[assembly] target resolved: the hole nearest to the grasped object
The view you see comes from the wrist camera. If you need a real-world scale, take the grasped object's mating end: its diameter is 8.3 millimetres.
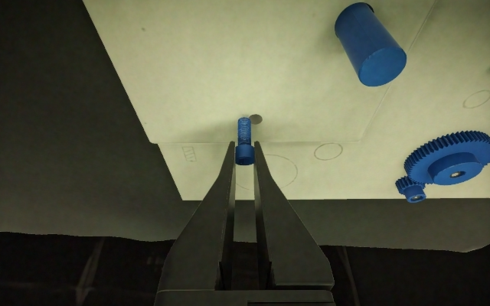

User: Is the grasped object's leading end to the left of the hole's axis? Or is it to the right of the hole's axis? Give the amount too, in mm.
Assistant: 7.1 mm left
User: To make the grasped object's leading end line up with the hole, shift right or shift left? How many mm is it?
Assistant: 7.1 mm right
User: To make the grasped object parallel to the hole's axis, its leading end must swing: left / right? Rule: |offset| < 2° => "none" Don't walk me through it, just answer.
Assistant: none
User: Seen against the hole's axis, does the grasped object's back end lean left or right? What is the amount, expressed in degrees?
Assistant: 0.4° right
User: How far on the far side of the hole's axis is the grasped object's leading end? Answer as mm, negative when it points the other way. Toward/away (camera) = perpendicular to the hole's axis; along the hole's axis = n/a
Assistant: -1.3
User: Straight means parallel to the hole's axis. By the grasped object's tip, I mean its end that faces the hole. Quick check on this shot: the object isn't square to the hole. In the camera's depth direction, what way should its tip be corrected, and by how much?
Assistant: Away from the camera, 11.5°
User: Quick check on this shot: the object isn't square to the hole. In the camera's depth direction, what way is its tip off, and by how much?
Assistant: Toward the camera, 11.5°
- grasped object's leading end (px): (244, 120)
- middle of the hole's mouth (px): (255, 119)
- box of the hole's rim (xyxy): [248, 114, 262, 124]
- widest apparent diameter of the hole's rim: 14 px
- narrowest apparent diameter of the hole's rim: 10 px
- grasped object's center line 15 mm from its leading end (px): (244, 141)
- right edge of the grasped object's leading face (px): (250, 120)
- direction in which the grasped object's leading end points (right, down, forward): [-0.02, -0.89, 0.46]
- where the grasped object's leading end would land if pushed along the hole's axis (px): (244, 118)
